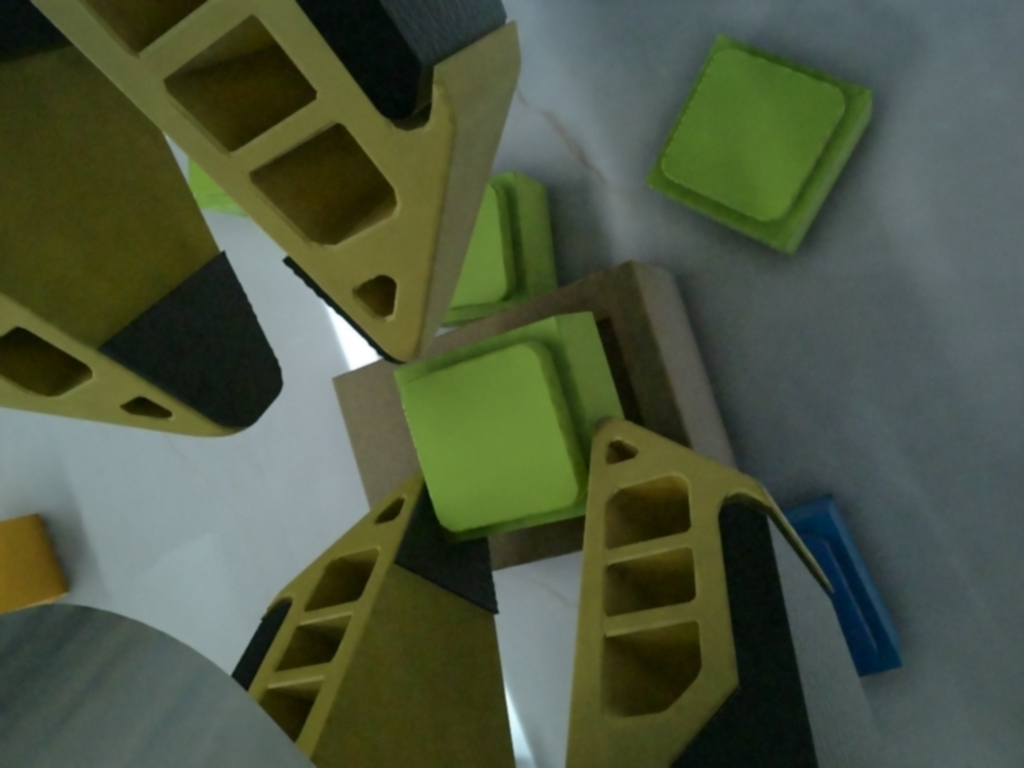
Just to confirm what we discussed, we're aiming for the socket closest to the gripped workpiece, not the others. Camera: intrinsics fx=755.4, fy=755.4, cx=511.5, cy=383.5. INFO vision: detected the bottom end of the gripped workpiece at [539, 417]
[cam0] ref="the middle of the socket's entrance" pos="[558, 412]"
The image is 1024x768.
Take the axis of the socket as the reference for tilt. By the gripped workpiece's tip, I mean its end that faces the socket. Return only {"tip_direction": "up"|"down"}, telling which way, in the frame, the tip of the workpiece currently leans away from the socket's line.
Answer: {"tip_direction": "up"}

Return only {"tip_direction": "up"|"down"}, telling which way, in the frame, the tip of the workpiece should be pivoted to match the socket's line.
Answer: {"tip_direction": "down"}

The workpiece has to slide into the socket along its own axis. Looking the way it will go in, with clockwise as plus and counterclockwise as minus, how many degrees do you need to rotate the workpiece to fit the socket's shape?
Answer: -1.9°

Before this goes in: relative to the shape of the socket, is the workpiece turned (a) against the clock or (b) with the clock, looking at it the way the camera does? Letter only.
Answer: b

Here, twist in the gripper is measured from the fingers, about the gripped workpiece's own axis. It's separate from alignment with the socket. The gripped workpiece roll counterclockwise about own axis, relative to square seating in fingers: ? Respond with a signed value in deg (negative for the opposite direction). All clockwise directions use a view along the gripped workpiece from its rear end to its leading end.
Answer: -1.2
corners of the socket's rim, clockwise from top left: [467, 360], [607, 308], [659, 469], [512, 508]
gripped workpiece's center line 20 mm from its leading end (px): [495, 437]
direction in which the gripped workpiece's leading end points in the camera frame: [0.40, -0.13, 0.91]
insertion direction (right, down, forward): [0.42, -0.06, 0.91]
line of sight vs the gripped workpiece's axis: 23.5°
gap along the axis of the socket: 10 mm
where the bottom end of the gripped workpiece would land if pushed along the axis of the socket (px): [559, 412]
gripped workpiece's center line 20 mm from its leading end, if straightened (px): [492, 429]
